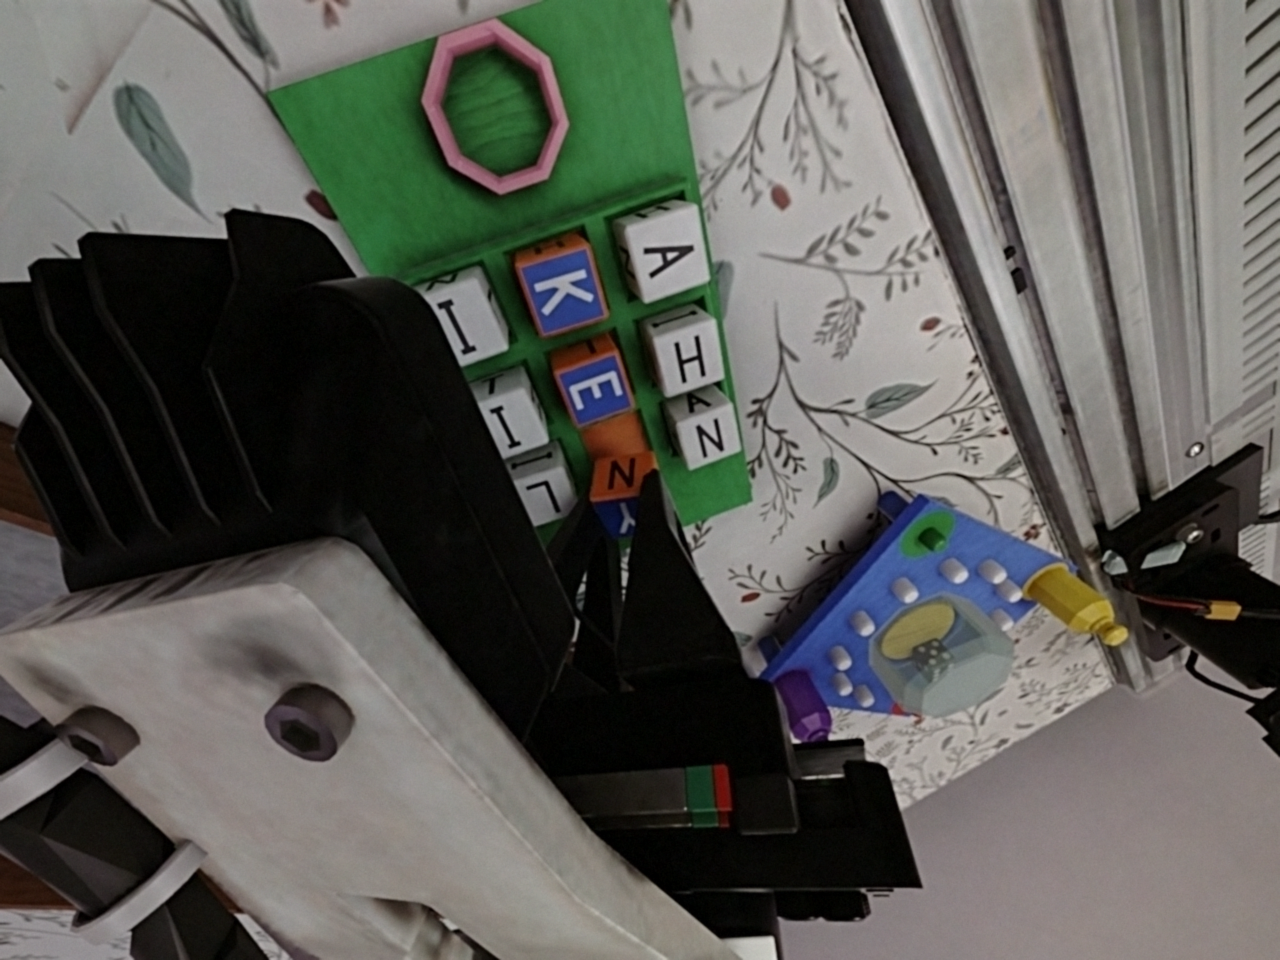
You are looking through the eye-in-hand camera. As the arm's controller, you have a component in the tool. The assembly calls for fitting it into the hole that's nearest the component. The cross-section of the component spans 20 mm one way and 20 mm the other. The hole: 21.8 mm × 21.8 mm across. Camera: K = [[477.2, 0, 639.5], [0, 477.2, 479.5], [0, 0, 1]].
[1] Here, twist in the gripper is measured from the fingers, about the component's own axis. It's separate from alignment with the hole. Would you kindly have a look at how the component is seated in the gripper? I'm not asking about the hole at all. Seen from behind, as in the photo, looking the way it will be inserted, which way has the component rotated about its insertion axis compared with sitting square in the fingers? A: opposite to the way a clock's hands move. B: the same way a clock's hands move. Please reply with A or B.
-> B
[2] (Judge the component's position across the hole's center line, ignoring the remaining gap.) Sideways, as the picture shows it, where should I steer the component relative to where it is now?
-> Further left
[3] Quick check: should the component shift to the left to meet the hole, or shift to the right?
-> It should shift to the left.
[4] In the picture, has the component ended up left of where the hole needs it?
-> No
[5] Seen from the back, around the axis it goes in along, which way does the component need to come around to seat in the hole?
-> Counterclockwise
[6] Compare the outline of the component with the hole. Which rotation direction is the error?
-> Clockwise
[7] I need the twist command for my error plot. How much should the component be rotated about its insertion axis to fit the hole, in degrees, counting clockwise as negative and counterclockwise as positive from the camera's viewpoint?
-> 2°
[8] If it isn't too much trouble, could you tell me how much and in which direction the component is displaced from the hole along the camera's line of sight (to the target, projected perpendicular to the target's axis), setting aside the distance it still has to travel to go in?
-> 4.5 mm away from the camera
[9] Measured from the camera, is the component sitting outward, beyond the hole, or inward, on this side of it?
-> Outward
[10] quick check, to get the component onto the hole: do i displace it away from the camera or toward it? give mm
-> toward the camera, 4.5 mm
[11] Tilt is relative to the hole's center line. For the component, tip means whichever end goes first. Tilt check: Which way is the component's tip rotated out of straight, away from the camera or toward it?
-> The tip is rotated 5° toward the camera.
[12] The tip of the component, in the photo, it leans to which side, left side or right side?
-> right
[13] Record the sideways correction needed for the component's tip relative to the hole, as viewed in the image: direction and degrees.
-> Left, 18°
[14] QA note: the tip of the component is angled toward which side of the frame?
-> Right
